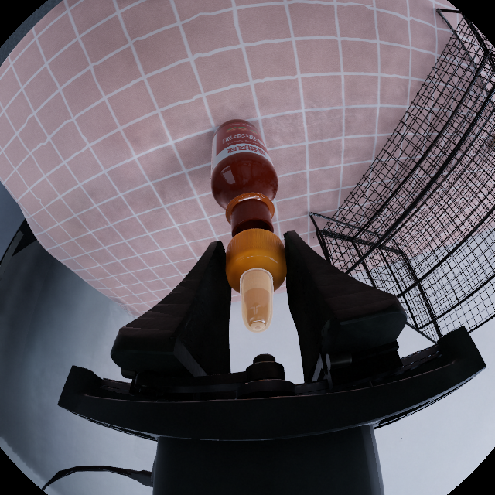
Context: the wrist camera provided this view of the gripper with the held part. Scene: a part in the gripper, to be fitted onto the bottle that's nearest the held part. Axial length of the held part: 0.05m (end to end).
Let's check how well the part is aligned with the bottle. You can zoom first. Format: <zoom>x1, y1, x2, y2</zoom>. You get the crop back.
<zoom>130, 150, 350, 370</zoom>
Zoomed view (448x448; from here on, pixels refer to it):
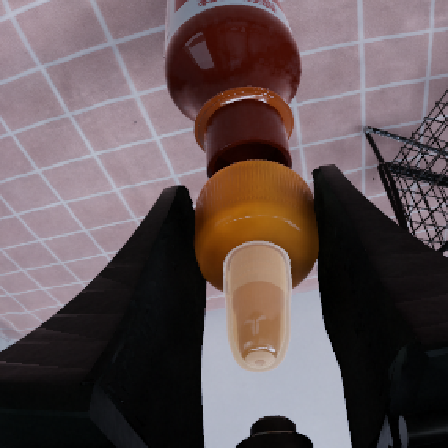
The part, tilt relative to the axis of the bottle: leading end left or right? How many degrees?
right, 3°
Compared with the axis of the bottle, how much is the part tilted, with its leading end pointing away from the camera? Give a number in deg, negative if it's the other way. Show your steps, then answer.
If it were straight, the part would be seen about 52° from end-on
It's seen about 36° from end-on
Its tail end leans 52 - 36 = 16° closer to the camera, so its leading end points farther from the camera
Answer: +16
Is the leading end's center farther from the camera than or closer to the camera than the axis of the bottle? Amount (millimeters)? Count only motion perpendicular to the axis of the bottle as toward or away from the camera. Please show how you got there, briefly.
Leading end at [255, 211], bottle at [250, 170]
Gap along the axis ≈ 12.6 mm
Pushed straight on, it lands at [249, 176]
Its miss has a component of 5.8 px farther from the camera
Scale that way ≈ 2.36 px/mm
Offset = 5.8 / 2.36 = 2.5 mm
Answer: farther, 2.5 mm
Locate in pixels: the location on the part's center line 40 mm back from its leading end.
[263, 327]
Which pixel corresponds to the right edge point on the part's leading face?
[314, 203]
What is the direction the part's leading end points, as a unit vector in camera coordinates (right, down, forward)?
[-0.01, -0.56, 0.83]
